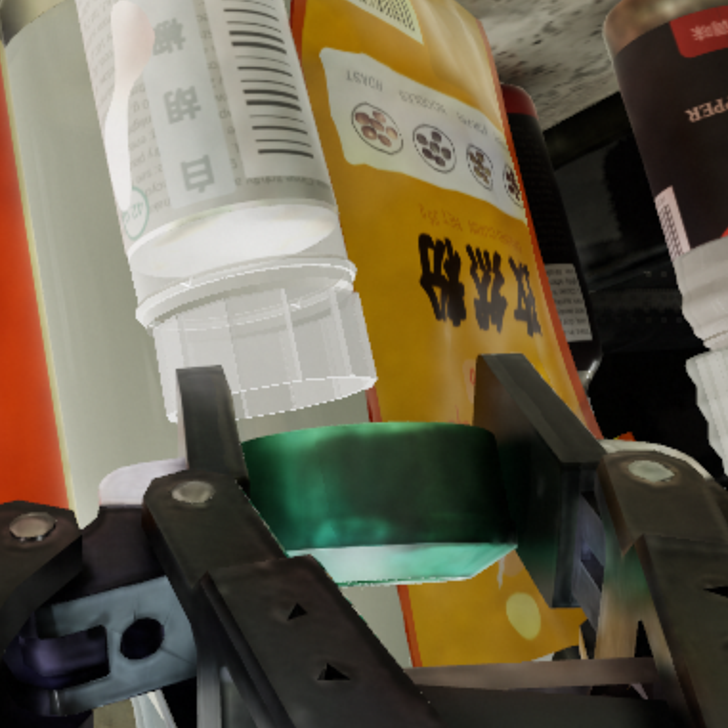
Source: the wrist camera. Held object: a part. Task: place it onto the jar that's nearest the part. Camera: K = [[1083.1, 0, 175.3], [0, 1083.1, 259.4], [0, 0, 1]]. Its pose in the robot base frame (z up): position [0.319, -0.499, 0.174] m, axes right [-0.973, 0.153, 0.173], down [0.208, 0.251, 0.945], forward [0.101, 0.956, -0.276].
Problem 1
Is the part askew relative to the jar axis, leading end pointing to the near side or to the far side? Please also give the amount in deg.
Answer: Far side, 4°
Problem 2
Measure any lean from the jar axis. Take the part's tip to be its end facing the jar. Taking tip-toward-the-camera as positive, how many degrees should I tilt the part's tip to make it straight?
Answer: 4 degrees
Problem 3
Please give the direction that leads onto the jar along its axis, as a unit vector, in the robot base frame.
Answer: [0.00, 0.00, -1.00]
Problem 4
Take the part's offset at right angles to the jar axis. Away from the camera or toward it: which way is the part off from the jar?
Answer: toward
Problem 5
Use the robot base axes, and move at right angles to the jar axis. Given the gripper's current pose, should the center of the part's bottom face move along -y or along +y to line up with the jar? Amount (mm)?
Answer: Unclear from this view: probably between 12 mm +y and 22 mm +y. A closer look or another angle would help.
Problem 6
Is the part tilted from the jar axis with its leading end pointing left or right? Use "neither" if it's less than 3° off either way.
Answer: Right
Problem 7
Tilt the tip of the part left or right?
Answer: Left
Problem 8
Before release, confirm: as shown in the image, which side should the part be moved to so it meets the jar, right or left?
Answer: Left
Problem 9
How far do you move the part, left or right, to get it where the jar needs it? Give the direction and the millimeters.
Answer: 12 mm left
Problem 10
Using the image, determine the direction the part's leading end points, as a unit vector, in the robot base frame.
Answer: [-0.12, 0.06, -0.99]
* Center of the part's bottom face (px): [355, 445]
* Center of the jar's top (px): [270, 402]
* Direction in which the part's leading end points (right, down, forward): [-0.04, -0.95, 0.32]
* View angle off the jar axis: 82°
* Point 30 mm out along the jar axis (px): [307, 585]
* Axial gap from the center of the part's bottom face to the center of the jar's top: 11 mm
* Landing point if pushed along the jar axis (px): [339, 373]
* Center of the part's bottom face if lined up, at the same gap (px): [284, 467]
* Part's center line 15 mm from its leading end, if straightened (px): [378, 547]
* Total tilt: 8°
